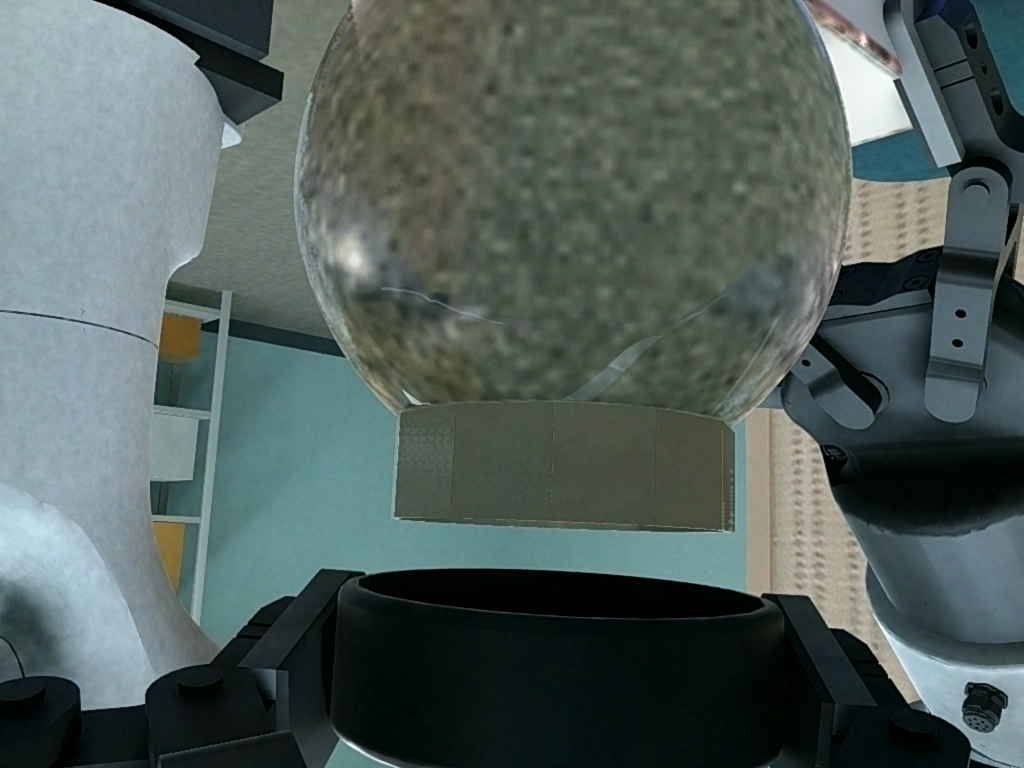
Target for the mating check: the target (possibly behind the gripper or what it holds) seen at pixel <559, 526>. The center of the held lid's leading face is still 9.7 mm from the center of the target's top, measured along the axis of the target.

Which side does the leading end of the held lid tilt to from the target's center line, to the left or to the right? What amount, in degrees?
0 degrees
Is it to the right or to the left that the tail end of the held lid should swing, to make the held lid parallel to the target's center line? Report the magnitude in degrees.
0 degrees
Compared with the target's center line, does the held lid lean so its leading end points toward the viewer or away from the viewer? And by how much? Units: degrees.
toward, 4 degrees
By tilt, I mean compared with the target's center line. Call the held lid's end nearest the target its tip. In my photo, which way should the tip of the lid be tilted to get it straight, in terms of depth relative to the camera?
Away from the camera
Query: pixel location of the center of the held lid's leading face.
(558,588)
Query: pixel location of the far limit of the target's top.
(559,529)
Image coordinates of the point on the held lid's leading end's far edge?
(559,569)
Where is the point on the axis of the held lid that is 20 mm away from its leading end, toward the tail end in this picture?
(553,725)
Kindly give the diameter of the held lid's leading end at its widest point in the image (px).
444 px
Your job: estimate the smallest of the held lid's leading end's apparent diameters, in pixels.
49 px
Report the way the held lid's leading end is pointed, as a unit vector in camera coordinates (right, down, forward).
[0.05, -0.99, 0.11]
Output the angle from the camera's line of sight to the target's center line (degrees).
89 degrees
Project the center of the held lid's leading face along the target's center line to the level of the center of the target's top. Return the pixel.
(560,523)
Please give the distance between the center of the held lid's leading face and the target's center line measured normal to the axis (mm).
17.5 mm
